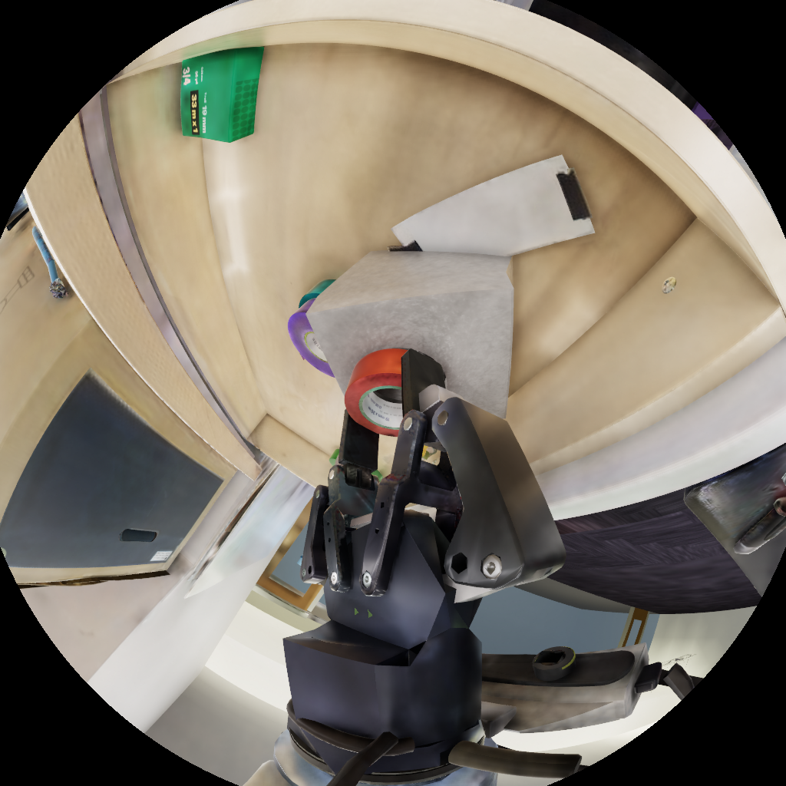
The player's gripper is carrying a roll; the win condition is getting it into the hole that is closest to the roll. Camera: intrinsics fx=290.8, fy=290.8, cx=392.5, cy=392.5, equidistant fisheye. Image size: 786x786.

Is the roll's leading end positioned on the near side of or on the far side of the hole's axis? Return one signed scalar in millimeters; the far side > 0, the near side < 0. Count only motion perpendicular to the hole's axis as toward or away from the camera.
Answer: -0.7
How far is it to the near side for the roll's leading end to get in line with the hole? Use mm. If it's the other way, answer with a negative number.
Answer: -0.7
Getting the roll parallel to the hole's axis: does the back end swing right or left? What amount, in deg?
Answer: 0°
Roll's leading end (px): [397, 384]
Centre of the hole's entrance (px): [400, 384]
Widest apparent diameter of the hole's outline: 92 px
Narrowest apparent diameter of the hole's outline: 66 px
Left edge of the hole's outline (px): [354, 377]
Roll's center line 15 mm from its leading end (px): [393, 404]
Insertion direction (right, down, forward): [0.13, -0.73, 0.67]
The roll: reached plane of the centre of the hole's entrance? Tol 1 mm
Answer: Yes
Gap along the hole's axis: 0.9 mm
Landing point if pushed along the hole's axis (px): [397, 383]
